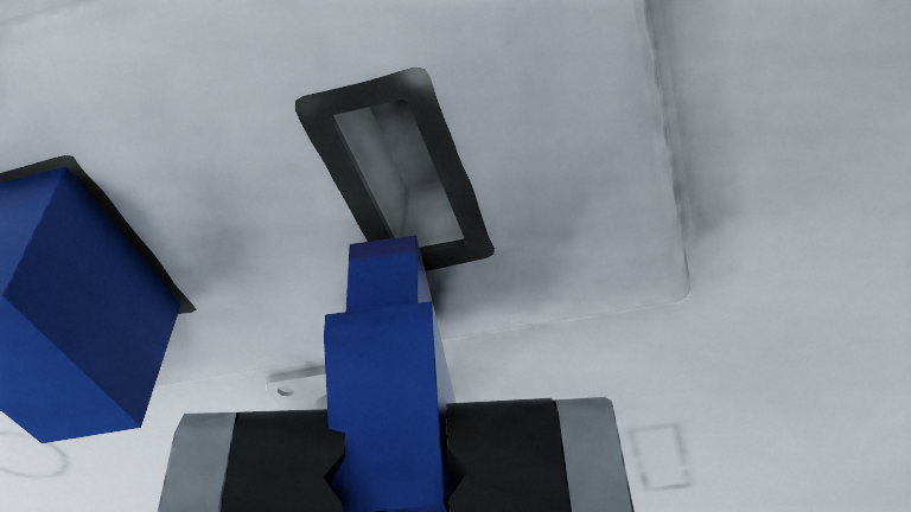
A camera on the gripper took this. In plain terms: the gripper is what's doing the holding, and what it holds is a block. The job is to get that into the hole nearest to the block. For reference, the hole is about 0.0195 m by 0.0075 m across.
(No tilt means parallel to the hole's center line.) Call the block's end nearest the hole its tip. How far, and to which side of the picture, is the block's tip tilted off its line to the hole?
4.0° to the left
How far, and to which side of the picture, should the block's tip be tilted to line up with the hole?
4.0° to the right
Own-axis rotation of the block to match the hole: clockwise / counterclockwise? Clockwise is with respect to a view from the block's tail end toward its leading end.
counterclockwise
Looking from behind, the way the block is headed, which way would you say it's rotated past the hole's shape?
Clockwise.
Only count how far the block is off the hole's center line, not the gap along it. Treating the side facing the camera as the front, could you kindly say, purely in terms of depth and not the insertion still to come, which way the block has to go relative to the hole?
Toward the front
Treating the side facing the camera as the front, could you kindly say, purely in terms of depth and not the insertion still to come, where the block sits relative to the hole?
Behind it
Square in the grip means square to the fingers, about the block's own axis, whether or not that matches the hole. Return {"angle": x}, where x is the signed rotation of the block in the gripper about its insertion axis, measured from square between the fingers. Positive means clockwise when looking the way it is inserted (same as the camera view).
{"angle": -6.9}
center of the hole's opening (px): [403, 184]
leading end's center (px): [399, 299]
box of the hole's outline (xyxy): [328, 97, 468, 257]
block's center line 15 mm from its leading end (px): [399, 422]
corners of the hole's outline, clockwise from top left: [328, 115], [406, 97], [468, 244], [399, 257]
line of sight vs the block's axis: 50.4°
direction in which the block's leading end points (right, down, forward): [-0.04, -0.74, 0.67]
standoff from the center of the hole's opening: 3.3 mm
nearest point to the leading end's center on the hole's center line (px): [400, 208]
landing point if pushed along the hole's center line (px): [401, 275]
